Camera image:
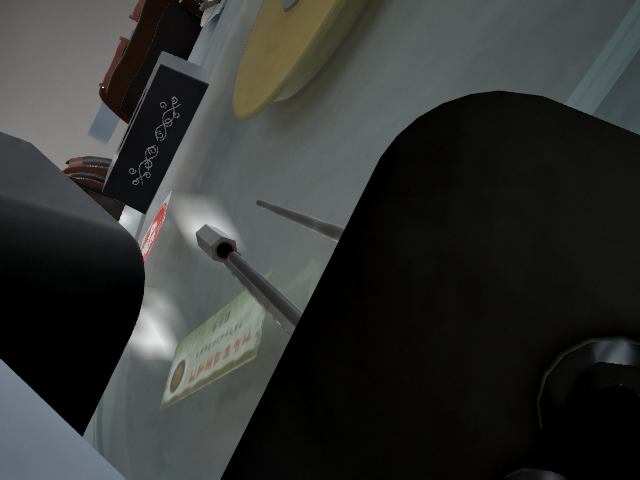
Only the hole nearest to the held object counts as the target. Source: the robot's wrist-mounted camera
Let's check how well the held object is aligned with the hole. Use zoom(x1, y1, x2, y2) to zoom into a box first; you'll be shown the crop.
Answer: zoom(190, 220, 290, 320)
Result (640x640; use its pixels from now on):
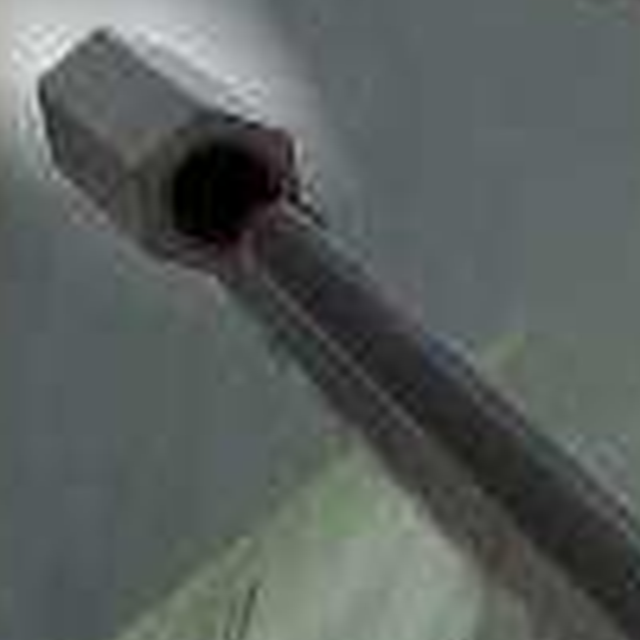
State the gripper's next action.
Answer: Swing the held object's back end 8° left and 10° up in the image, pivoting on its leading end. Then push it straight in.
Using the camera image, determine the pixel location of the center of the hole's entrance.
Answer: (221, 195)
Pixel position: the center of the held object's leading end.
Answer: (269, 232)
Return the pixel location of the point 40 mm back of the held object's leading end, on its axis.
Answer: (534, 483)
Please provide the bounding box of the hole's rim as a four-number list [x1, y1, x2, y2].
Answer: [171, 144, 272, 245]
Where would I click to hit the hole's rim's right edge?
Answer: (273, 192)
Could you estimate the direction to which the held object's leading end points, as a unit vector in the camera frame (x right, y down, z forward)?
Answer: [-0.46, -0.31, 0.84]
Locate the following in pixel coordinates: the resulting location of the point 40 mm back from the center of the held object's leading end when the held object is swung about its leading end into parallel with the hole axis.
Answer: (436, 368)
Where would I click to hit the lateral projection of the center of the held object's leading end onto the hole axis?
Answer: (271, 236)
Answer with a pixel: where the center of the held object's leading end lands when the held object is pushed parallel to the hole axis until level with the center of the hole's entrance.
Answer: (219, 191)
